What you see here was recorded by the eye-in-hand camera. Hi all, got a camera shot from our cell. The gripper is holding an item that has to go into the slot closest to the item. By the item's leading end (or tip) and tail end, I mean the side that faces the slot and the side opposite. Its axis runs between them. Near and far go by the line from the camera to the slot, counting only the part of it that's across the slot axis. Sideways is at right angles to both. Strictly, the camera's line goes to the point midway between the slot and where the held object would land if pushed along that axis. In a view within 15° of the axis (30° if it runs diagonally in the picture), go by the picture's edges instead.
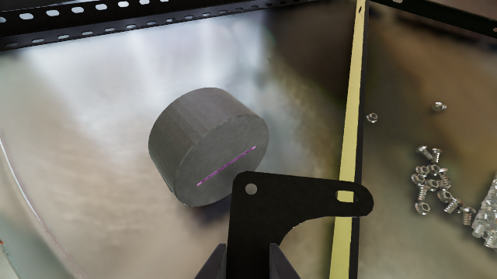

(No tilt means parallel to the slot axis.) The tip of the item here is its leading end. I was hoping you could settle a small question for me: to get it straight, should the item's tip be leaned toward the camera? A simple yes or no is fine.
No
